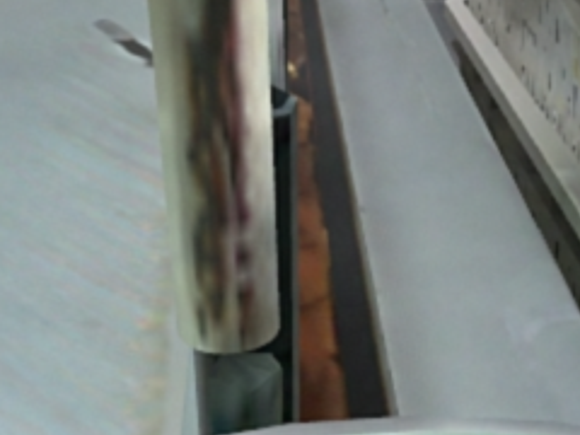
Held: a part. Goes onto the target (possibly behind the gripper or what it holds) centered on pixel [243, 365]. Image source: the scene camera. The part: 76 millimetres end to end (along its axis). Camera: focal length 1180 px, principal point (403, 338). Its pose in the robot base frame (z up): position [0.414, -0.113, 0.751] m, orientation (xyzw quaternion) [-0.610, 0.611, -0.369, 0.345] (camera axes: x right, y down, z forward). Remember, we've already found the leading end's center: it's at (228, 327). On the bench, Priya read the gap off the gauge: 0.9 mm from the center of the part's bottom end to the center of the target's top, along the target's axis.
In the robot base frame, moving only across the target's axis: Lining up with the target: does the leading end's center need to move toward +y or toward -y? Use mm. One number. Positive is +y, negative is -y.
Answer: -2.5
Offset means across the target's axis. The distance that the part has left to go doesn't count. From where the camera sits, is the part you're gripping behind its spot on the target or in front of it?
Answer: Behind
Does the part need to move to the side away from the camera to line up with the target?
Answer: No
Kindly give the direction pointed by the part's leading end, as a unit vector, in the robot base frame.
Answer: [0.03, -0.01, -1.00]
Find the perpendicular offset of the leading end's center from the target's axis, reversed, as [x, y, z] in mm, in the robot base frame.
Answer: [-7.5, -2.5, 0.0]
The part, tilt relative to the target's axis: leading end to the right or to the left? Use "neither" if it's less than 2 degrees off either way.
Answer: neither
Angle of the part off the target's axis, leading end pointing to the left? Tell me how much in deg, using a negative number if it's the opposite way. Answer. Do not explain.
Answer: -1
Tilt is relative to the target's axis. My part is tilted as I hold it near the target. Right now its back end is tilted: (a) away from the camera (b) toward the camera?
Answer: b
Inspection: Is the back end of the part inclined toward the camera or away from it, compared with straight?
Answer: The back end is inclined 2° toward the camera.
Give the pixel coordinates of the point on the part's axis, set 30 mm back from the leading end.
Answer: (213, 90)
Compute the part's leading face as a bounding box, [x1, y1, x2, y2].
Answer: [177, 302, 279, 353]
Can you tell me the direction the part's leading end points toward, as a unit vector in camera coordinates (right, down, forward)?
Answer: [-0.02, 0.86, 0.52]
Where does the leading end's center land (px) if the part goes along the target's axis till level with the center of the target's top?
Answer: (229, 333)
